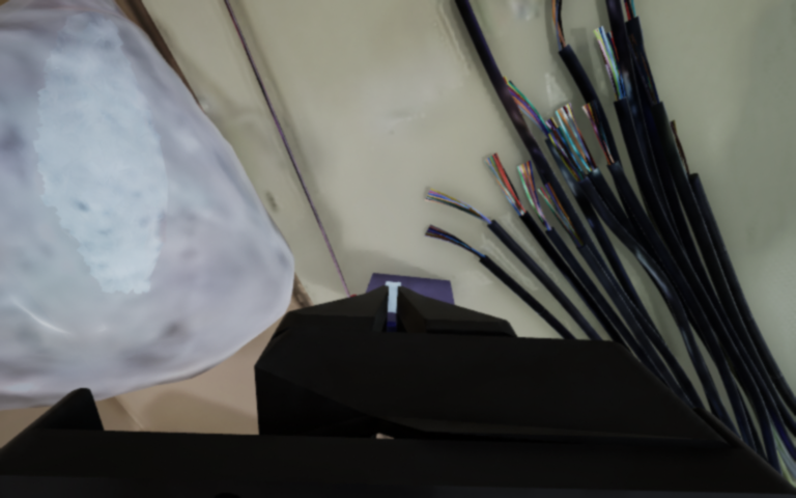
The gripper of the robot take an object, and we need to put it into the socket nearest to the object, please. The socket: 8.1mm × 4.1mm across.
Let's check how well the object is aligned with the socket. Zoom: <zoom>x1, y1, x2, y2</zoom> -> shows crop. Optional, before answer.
<zoom>330, 250, 440, 360</zoom>
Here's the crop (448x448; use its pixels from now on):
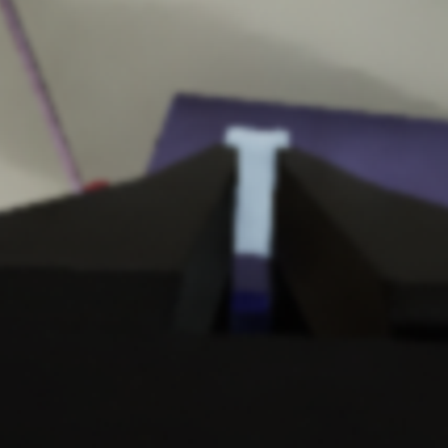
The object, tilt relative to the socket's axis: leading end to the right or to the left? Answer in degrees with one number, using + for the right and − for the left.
0
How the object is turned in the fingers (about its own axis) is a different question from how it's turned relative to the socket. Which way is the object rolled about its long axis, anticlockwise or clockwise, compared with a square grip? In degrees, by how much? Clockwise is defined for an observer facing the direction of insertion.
Hard to tell from this view: probably between 20 degrees clockwise and 9 degrees anticlockwise. A closer look or another angle would help.
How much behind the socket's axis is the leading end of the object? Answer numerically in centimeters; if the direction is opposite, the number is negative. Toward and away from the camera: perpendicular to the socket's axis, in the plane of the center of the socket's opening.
+0.2
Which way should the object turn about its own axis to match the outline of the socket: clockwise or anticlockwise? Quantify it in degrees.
Hard to tell from this view: probably between 15 degrees clockwise and 14 degrees anticlockwise. I'd look again from closer, or from another side.
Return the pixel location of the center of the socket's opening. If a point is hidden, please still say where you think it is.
[231, 299]
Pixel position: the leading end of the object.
[251, 251]
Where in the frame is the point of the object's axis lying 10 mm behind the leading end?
[258, 168]
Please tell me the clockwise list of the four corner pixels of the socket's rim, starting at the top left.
[197, 285], [269, 293], [266, 313], [192, 305]
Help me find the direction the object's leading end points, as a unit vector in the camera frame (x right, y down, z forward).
[-0.08, 0.95, 0.32]
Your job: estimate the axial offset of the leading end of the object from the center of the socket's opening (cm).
0.5 cm
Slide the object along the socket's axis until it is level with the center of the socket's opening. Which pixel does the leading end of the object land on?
[248, 293]
